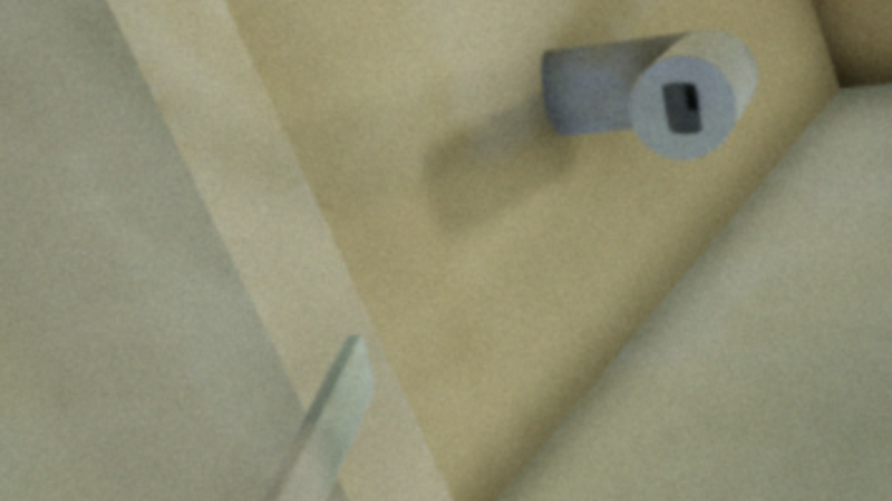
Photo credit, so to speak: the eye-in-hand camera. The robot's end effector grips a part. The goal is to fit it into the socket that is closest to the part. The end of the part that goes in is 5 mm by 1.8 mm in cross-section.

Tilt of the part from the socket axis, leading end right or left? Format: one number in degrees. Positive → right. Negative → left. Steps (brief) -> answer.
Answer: Leading end at [361, 362]
20 mm back along its center line: [303, 462]
If it were straight, that would be at [274, 444]
The difference has a component of 28.7 px right
At about 15.05 px/mm, that's 28.7 / 15.05 = 1.9 mm
Its tail end leans asin(1.9 / 20) = 5° that way, so its leading end points left
So: -5
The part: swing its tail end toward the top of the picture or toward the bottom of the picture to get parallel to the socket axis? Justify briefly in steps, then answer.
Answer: Leading end at [361, 362]
20 mm back along its center line: [303, 462]
If it were straight, that would be at [274, 444]
The difference has a component of 15.7 px toward the bottom of the picture
At about 14.98 px/mm, that's 15.7 / 14.98 = 1.0 mm
Its tail end leans asin(1.0 / 20) = 3° that way, so its leading end points toward the top of the picture
So: Up
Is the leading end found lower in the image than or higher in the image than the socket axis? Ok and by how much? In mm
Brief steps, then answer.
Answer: Leading end at [361, 362], socket at [681, 108]
Gap along the axis ≈ 163.6 mm
Pushed straight in, it lands at [653, 86]
Its miss has a component of 20.6 px toward the top of the picture
Scale that way ≈ 6.44 px/mm
Offset = 20.6 / 6.44 = 3.2 mm
So: Higher, 3.2 mm
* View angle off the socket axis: 10 deg
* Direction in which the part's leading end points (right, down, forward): [0.22, -0.27, 0.94]
